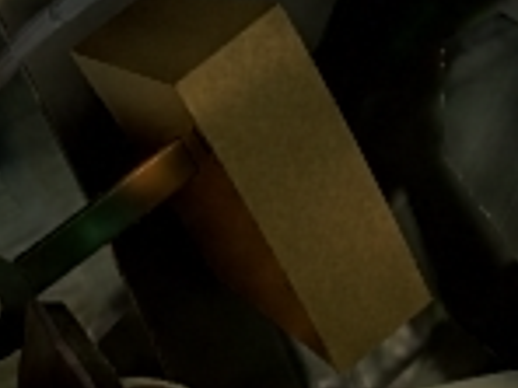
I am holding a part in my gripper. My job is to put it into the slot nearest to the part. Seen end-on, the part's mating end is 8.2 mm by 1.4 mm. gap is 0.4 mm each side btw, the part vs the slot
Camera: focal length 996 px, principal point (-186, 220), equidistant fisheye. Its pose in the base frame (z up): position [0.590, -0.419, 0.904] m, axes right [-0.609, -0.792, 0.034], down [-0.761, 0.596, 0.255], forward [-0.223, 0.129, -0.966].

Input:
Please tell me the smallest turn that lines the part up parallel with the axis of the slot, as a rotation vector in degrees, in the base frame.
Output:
[0, 0, 0]

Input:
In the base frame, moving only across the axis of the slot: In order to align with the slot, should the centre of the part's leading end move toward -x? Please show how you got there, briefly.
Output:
Move toward the bottom of the picture ≈ -0.4 mm, along [-0.92, 0.00, 0.39]
Move away from the viewer ≈ -3.7 mm, along [-0.39, 0.00, -0.92]
x: -0.4 × -0.92 + -3.7 × -0.39 = 1.8 mm
Answer: no

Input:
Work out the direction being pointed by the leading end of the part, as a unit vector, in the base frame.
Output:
[0.01, -1.00, 0.00]
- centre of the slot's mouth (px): (201, 142)
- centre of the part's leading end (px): (191, 153)
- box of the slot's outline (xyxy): [187, 121, 215, 162]
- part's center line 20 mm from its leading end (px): (101, 223)
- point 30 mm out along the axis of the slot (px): (63, 248)
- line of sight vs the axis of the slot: 77°
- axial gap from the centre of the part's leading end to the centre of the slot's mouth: 1.9 mm
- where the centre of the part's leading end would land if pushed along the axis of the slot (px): (199, 146)
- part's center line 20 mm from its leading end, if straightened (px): (101, 222)
